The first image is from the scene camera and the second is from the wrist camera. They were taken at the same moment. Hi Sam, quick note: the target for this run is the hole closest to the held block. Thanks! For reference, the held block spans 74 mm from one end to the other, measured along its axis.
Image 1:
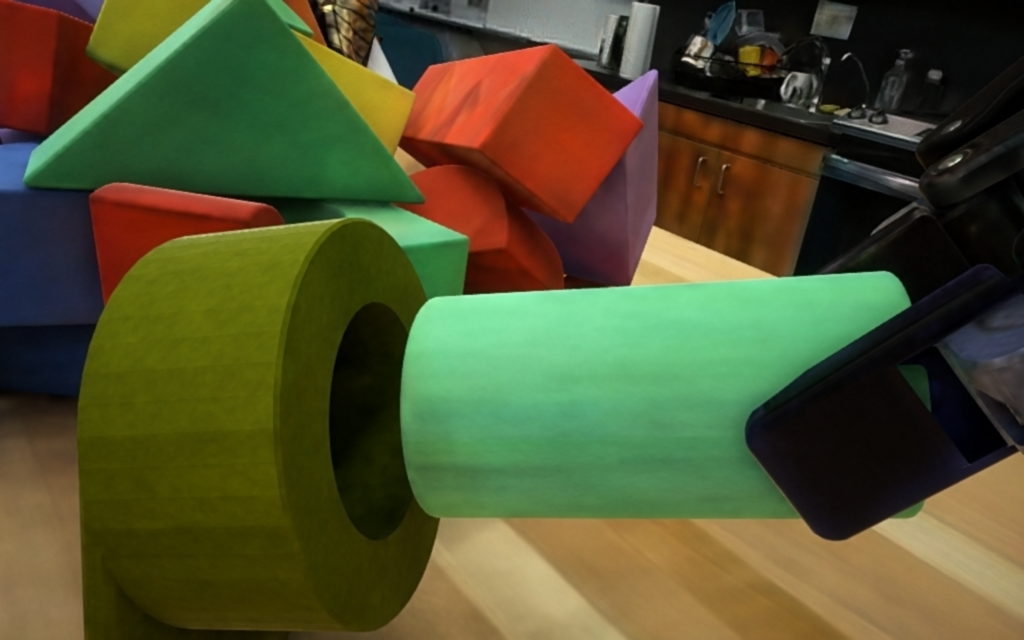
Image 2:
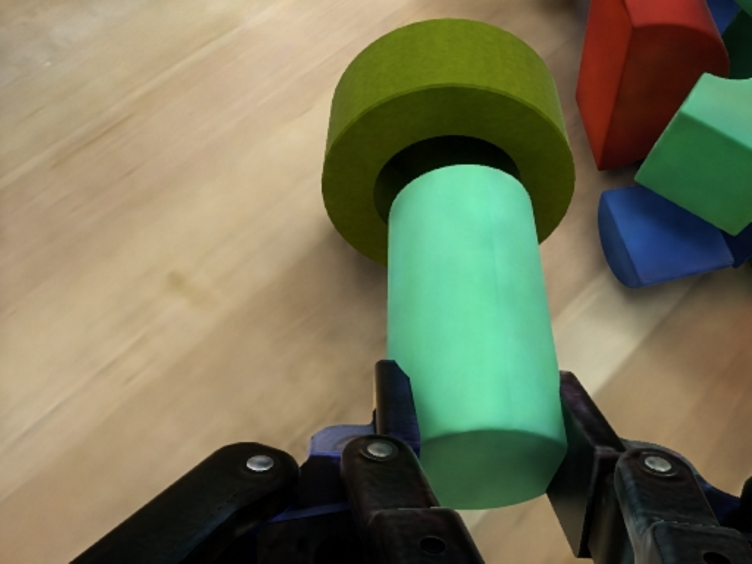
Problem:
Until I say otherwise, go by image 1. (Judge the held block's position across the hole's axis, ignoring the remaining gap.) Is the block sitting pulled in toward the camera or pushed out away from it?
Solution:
Pushed out away from the camera, 2.5 mm.

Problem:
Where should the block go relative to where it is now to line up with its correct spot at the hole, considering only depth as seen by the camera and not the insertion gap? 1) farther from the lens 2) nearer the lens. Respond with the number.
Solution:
2

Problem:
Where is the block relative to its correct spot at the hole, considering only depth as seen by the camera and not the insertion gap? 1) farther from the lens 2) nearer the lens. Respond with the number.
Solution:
1

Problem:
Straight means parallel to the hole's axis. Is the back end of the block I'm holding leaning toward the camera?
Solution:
No.

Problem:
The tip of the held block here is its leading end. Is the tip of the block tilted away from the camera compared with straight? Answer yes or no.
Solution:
no

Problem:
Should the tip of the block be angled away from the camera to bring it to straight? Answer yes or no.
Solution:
yes

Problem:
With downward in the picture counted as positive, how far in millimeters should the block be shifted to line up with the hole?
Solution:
+1.7 mm

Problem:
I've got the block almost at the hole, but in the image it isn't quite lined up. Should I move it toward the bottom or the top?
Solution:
bottom

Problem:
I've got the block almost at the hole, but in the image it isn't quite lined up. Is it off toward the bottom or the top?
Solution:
top
